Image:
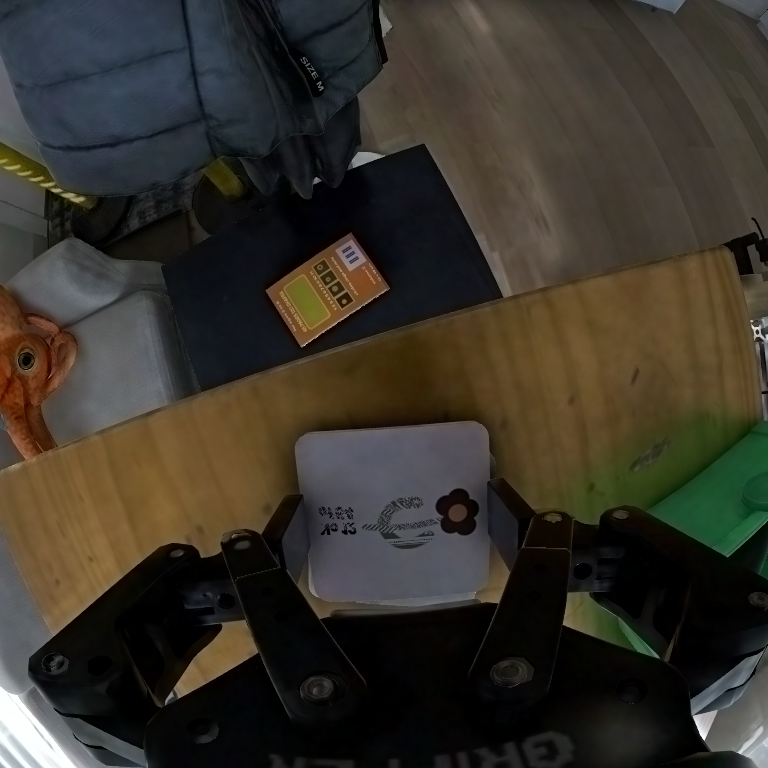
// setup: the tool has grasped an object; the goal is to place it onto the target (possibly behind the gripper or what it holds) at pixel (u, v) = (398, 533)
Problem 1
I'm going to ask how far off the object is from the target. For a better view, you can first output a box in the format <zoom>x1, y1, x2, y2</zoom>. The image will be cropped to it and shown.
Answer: <zoom>240, 330, 600, 690</zoom>
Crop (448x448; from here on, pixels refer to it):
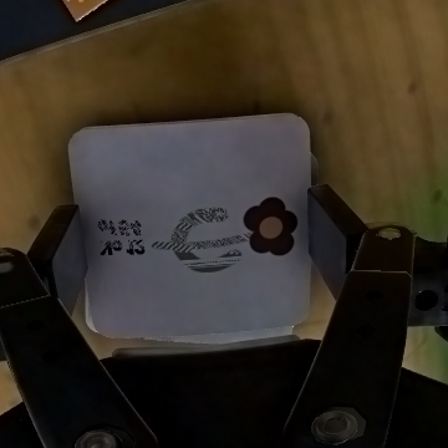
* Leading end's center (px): (195, 233)
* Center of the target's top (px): (197, 253)
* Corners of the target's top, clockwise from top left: (89, 132), (324, 151), (289, 346), (83, 331)
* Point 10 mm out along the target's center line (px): (197, 267)
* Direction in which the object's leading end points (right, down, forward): [0.01, -0.05, 1.00]
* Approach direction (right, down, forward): [0.02, -0.04, 1.00]
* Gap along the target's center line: 2.4 mm
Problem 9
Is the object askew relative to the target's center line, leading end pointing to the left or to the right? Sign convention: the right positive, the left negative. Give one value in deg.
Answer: -1
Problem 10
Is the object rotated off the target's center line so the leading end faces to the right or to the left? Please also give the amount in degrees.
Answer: Left, 1°
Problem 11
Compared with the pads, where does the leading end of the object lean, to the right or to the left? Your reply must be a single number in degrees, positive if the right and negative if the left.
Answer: +1
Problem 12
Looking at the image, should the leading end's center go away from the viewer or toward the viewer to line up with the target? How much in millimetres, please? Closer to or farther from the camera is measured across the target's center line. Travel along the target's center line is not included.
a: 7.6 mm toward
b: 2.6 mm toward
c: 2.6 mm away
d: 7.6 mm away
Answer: d
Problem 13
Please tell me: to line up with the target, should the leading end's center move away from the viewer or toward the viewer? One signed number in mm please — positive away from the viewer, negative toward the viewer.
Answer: +7.6
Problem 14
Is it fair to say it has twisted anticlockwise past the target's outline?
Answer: Yes
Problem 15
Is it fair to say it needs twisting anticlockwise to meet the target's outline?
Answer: No
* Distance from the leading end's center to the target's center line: 7.6 mm
